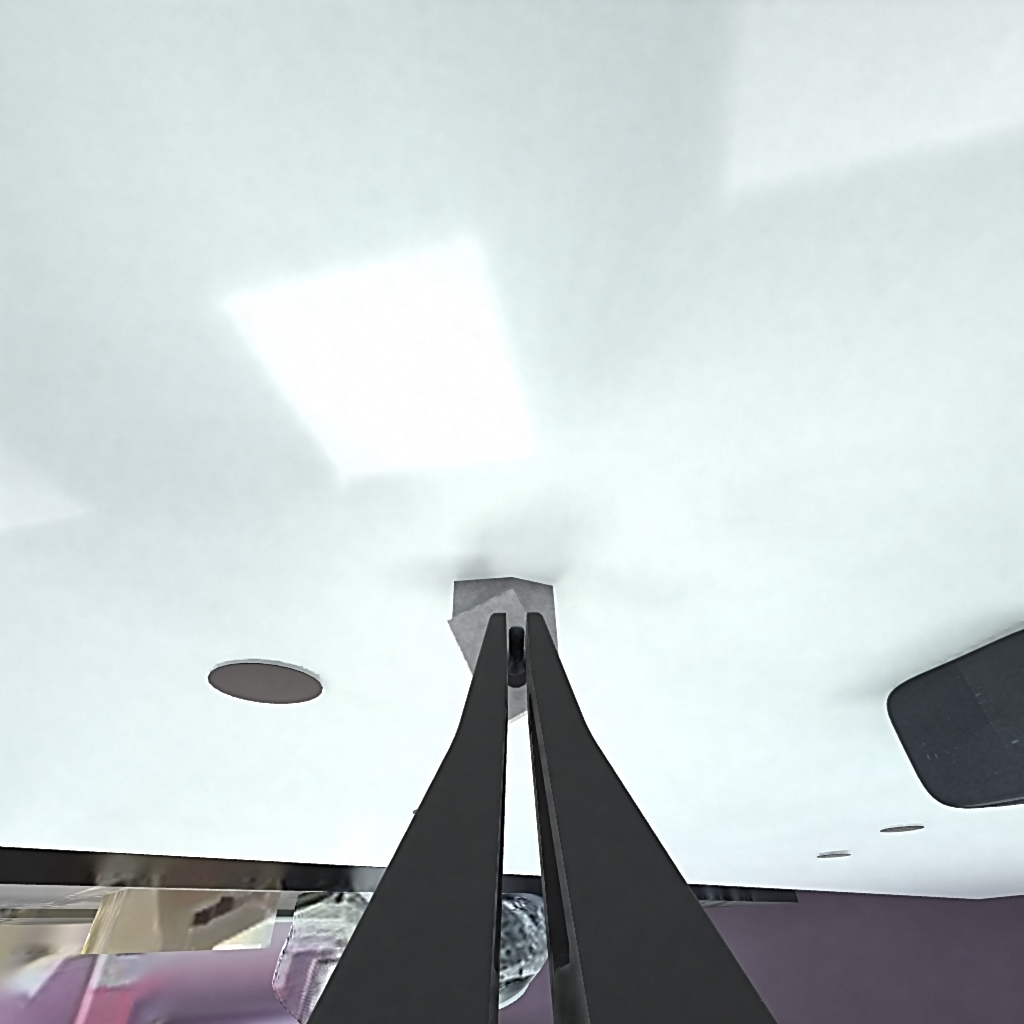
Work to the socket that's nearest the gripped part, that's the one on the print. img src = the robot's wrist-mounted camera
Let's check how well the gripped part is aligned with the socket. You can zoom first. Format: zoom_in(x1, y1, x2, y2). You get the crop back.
zoom_in(450, 630, 580, 760)
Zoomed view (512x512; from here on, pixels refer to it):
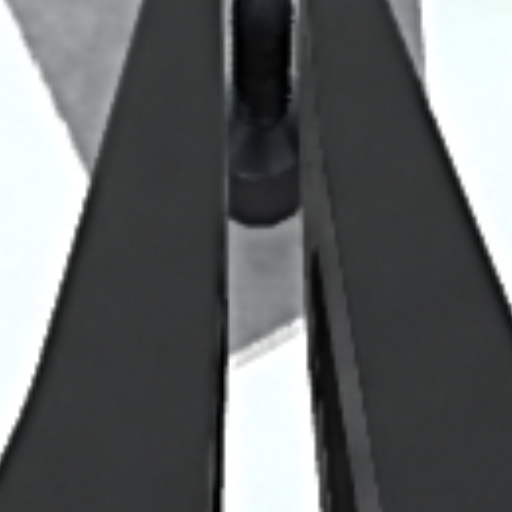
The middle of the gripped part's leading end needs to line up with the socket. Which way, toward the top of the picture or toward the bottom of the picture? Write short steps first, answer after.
Leading end at (259, 123), socket at (258, 169)
Gap along the axis ≈ 34.3 mm
Pushed straight in, it lands at (251, 209)
Its miss has a component of 39.9 px toward the bottom of the picture
Scale that way ≈ 13.38 px/mm
Offset = 39.9 / 13.38 = 3.0 mm
=> up
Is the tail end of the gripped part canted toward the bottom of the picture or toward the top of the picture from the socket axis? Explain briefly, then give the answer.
Leading end at (259, 123)
10 mm back along its center line: (261, 57)
If it were straight, that would be at (262, 89)
The difference has a component of 33.3 px toward the top of the picture
At about 17.43 px/mm, that's 33.3 / 17.43 = 1.9 mm
Its tail end leans asin(1.9 / 10) = 11° that way, so its leading end points toward the bottom of the picture
=> up
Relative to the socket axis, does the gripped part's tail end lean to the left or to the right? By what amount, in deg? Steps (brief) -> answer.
Leading end at (259, 123)
10 mm back along its center line: (261, 57)
If it were straight, that would be at (262, 89)
The difference has a component of 1.2 px to the left
At about 17.23 px/mm, that's 1.2 / 17.23 = 0.1 mm
Its tail end leans asin(0.1 / 10) = 1° that way, so its leading end points to the right
=> 1° left
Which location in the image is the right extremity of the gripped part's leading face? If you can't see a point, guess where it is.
(317, 123)
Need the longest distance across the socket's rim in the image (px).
115
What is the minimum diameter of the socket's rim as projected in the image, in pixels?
109
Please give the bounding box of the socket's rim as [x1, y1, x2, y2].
[203, 113, 314, 227]
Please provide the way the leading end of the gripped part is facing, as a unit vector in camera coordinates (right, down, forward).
[0.00, 0.61, 0.79]
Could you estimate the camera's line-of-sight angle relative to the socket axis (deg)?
10
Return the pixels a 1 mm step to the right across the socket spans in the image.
12.8
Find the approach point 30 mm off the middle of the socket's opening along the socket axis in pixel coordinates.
(266, 89)
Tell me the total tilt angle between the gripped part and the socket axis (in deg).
11
